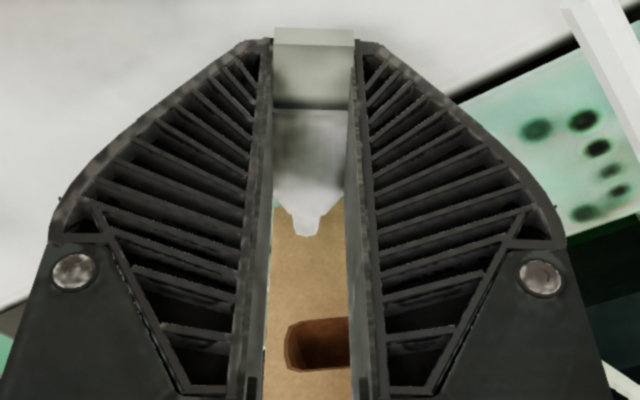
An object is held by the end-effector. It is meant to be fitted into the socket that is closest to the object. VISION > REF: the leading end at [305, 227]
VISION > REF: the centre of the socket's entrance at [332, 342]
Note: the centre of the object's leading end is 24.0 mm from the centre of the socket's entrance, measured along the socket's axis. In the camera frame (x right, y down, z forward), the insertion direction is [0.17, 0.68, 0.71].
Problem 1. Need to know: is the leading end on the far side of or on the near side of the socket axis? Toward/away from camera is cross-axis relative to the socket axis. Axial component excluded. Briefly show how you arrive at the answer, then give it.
Leading end at [305, 227], socket at [332, 342]
Gap along the axis ≈ 24.0 mm
Pushed straight in, it lands at [325, 297]
Its miss has a component of 45.5 px to the far side
Scale that way ≈ 3.88 px/mm
Offset = 45.5 / 3.88 = 11.7 mm
Final answer: far side
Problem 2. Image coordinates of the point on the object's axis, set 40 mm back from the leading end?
[313, 53]
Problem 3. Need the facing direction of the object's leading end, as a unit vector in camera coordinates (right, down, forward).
[-0.04, 0.69, 0.72]
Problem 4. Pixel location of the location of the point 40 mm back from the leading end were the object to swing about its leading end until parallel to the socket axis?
[258, 57]
